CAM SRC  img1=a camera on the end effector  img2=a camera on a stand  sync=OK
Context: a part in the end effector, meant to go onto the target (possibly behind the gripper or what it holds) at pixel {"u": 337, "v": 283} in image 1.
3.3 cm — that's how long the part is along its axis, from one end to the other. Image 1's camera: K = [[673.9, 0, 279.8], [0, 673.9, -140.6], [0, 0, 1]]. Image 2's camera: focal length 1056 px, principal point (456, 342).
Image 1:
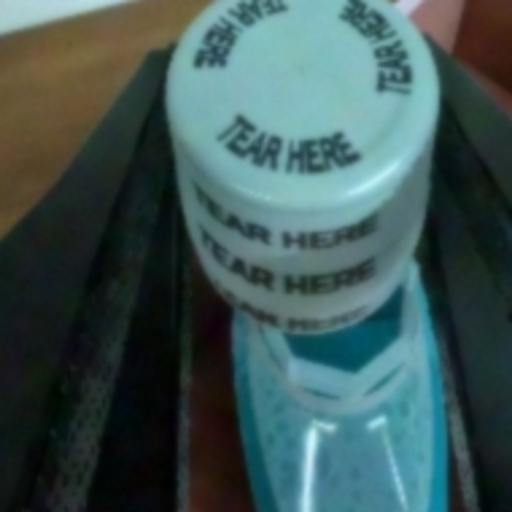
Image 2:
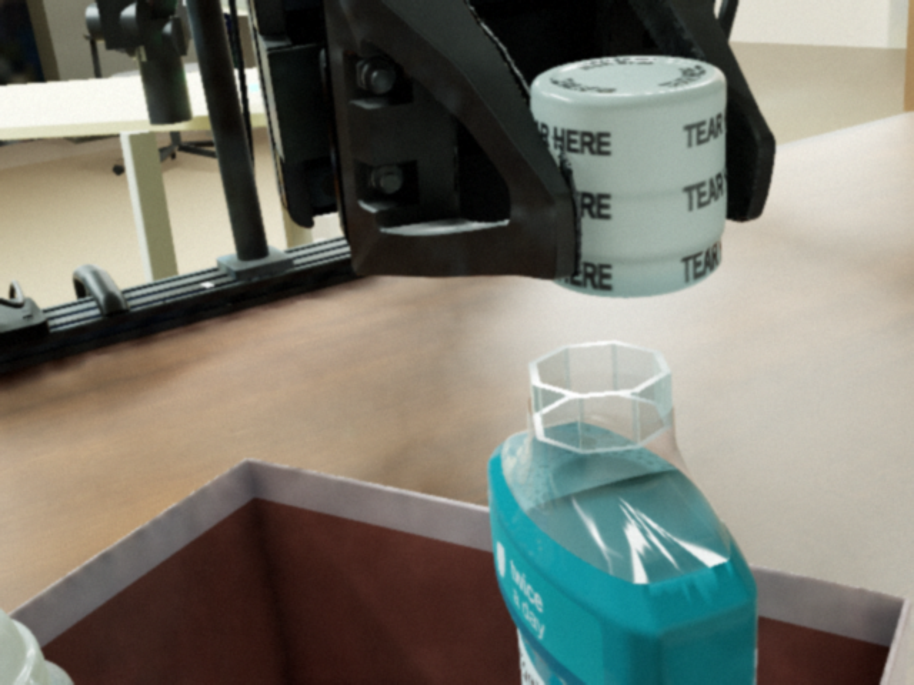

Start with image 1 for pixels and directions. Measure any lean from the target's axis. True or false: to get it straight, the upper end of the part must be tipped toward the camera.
True
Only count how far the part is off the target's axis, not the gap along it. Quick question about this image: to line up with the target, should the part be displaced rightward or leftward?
It should be displaced rightward.
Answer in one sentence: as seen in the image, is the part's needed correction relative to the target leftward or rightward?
Its needed correction is rightward.
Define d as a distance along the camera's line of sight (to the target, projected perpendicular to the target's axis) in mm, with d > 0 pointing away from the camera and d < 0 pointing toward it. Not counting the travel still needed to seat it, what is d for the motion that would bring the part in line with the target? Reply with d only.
-4
